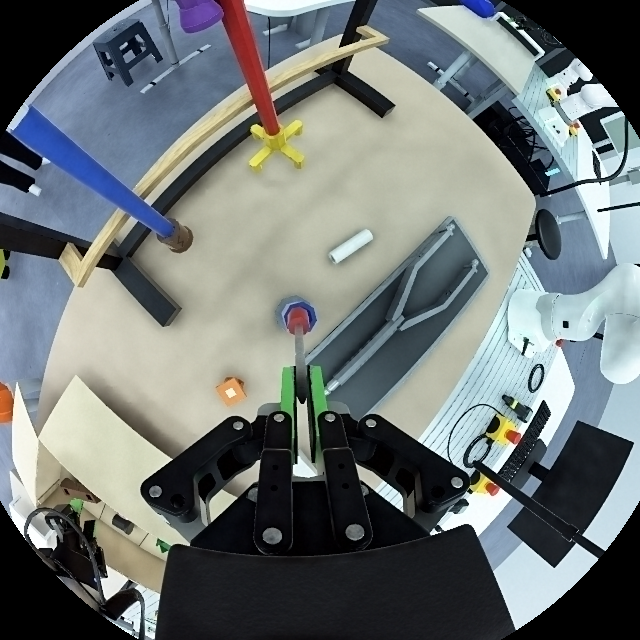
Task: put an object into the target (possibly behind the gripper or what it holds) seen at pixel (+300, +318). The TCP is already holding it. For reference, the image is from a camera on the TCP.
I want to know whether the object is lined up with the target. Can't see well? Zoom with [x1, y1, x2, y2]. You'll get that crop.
[240, 250, 340, 350]
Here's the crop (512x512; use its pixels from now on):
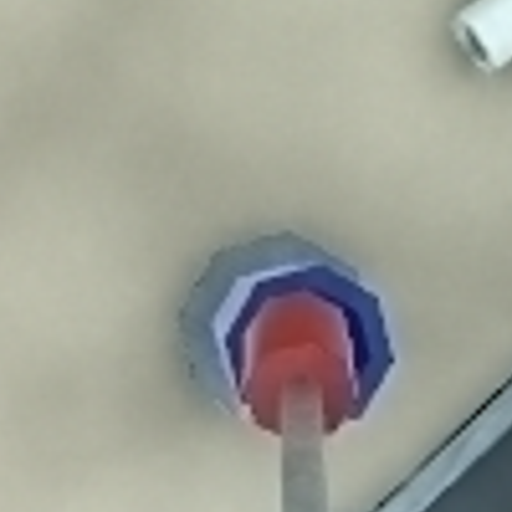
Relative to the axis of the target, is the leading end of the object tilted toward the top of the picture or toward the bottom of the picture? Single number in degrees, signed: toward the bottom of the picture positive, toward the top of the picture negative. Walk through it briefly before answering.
Leading end at [298, 338]
50 mm back along its center line: [304, 488]
If it were straight, that would be at [330, 355]
The difference has a component of 135.6 px toward the bottom of the picture
At about 6.82 px/mm, that's 135.6 / 6.82 = 19.9 mm
Its rear end leans asin(19.9 / 50) = 23° that way, so its leading end points toward the top of the picture
Final answer: -23
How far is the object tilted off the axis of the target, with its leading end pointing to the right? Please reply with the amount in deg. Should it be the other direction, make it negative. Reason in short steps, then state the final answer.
Leading end at [298, 338]
50 mm back along its center line: [304, 488]
If it were straight, that would be at [330, 355]
The difference has a component of 24.1 px to the left
At about 6.83 px/mm, that's 24.1 / 6.83 = 3.5 mm
Its rear end leans asin(3.5 / 50) = 4° that way, so its leading end points to the right
Final answer: 4
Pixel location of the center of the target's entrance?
[309, 349]
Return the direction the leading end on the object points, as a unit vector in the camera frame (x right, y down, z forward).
[-0.09, -0.46, 0.88]
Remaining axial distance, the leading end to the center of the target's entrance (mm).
Unclear from nearly end-on: roughly 0 to 24 mm. A look from the side would settle it.
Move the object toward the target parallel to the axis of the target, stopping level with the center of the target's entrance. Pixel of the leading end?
[295, 336]
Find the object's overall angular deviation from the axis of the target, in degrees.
24
